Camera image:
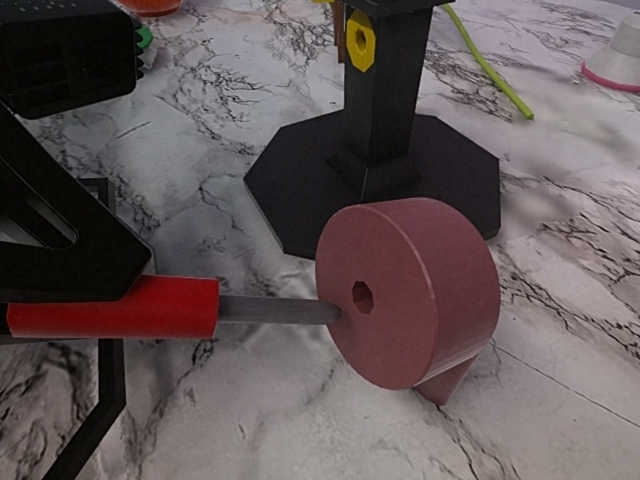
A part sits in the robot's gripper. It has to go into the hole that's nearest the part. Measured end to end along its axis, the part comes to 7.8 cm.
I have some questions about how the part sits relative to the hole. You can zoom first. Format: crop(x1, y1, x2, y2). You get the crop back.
crop(240, 260, 430, 450)
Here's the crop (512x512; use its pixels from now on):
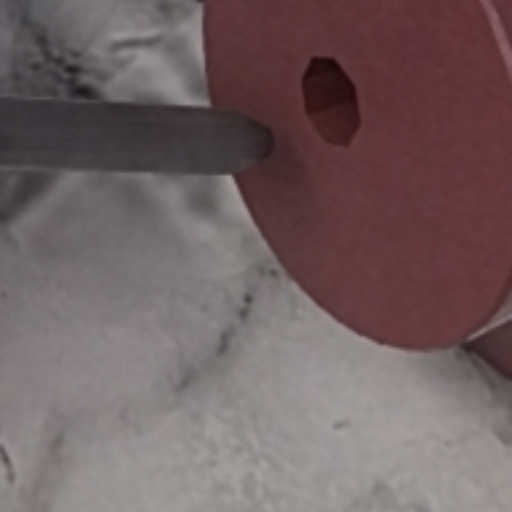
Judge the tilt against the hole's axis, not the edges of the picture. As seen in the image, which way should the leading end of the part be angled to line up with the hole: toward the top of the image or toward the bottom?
top
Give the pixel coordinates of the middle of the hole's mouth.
[329, 101]
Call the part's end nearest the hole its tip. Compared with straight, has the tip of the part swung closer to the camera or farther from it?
closer
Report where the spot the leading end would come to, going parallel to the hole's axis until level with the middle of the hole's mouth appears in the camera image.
[303, 132]
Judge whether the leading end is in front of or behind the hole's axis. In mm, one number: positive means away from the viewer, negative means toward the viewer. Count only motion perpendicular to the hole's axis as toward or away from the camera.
6.8
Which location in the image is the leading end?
[270, 142]
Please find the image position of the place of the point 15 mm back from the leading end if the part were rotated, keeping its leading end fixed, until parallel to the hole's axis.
[151, 179]
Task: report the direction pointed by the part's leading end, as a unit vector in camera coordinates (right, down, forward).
[0.93, 0.11, 0.35]
